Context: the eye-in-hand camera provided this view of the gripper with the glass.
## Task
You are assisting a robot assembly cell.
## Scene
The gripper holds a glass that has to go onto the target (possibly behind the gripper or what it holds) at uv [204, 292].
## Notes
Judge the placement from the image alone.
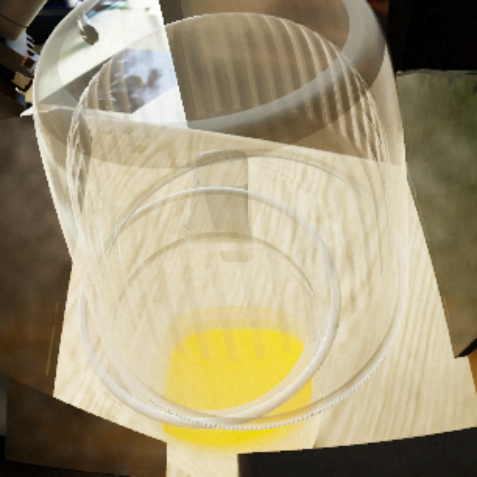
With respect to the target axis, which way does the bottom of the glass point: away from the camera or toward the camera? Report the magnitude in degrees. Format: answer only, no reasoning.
toward, 1°

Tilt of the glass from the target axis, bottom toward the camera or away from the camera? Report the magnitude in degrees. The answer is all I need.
toward, 1°

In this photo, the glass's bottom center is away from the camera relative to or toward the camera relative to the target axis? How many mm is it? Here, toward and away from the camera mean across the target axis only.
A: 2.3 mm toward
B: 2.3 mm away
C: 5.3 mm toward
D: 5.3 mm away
B

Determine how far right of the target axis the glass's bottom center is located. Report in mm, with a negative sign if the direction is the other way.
12.9

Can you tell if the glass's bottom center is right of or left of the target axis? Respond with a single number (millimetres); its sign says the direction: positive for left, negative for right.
-12.9

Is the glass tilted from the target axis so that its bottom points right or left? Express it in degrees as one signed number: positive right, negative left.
1

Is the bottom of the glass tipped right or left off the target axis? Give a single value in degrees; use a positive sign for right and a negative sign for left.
1
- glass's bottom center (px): [247, 271]
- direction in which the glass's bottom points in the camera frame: [0.17, 0.57, 0.81]
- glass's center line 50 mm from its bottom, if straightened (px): [231, 148]
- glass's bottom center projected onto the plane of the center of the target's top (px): [248, 275]
